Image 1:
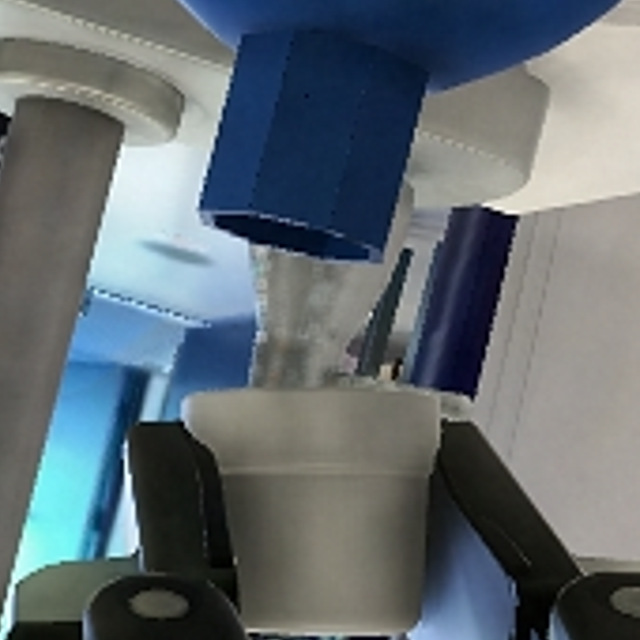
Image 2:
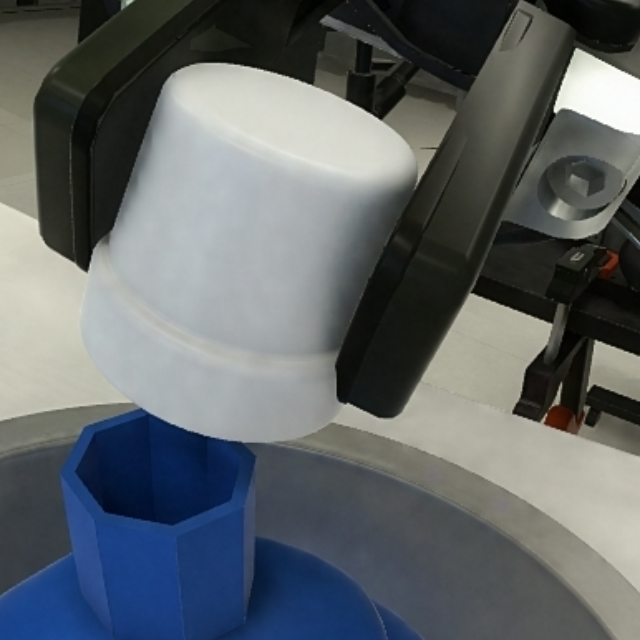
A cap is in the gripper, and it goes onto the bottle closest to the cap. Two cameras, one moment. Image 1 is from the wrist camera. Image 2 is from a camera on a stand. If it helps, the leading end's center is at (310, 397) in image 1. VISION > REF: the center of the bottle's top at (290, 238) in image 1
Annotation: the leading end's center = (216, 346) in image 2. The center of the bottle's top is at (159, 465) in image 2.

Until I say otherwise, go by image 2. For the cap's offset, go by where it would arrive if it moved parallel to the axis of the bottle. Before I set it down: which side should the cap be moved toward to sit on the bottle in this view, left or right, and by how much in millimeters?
Left, 5.5 millimeters
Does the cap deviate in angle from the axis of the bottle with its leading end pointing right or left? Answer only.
Left
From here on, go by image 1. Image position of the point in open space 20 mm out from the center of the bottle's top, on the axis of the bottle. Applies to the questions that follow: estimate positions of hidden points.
(243, 431)
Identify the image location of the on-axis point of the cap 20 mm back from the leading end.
(309, 598)
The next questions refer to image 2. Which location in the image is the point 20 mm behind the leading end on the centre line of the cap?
(285, 146)
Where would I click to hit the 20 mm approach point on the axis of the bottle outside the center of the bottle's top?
(156, 289)
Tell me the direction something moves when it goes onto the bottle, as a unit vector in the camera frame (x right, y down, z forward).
[-0.18, 0.93, 0.33]
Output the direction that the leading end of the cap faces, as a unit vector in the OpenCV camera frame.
[-0.40, 0.86, 0.31]
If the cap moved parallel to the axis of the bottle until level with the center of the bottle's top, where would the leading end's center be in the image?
(214, 474)
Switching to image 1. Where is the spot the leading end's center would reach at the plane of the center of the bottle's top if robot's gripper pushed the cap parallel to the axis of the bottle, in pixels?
(345, 250)
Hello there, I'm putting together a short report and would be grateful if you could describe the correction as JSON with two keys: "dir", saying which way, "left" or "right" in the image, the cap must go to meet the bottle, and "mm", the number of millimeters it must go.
{"dir": "left", "mm": 5.6}
